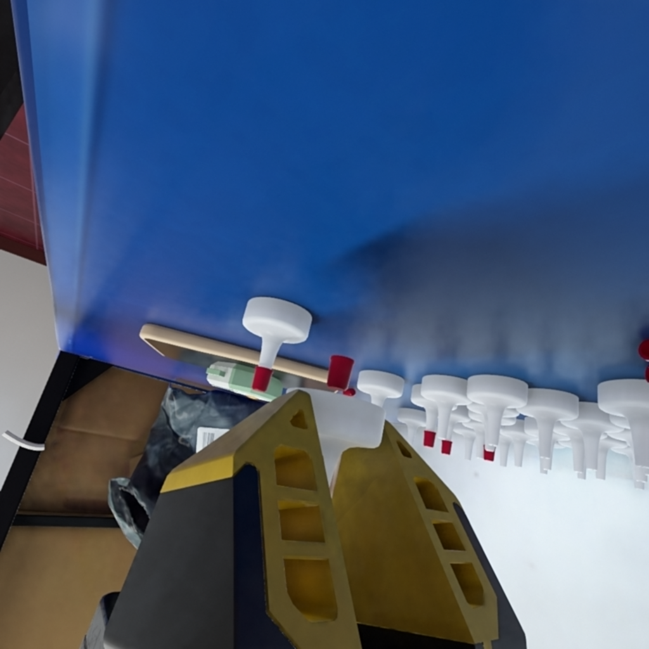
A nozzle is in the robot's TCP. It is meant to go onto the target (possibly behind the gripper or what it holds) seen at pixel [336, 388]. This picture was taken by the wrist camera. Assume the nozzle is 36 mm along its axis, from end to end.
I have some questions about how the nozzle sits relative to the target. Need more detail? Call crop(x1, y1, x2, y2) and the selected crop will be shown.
crop(260, 350, 410, 500)
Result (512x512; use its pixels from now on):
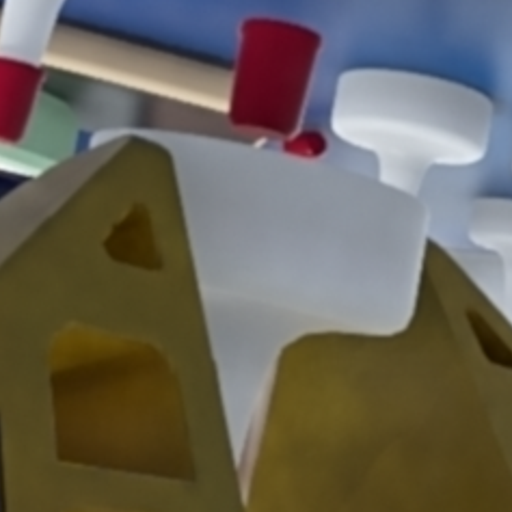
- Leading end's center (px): (259, 174)
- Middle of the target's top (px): (261, 133)
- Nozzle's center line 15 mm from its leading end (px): (225, 338)
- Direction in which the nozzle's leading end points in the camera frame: [0.22, -0.92, 0.32]
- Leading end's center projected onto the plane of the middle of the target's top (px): (268, 128)

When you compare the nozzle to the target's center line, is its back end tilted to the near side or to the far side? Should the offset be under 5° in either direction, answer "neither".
neither

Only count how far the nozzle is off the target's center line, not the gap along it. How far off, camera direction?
4 mm too close to the camera.

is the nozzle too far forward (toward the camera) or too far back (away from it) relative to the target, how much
too far forward, 4 mm
